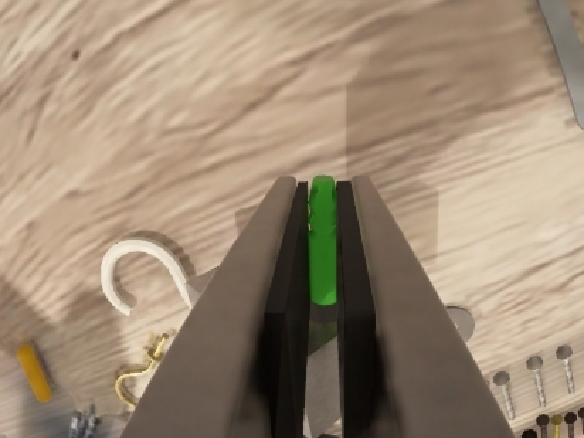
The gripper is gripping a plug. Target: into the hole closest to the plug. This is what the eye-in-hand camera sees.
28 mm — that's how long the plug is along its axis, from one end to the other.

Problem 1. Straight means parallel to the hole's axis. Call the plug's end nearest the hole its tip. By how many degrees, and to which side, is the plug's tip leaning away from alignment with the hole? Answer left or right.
4 degrees, left
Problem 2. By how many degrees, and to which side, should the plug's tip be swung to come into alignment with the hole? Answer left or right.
4 degrees, right
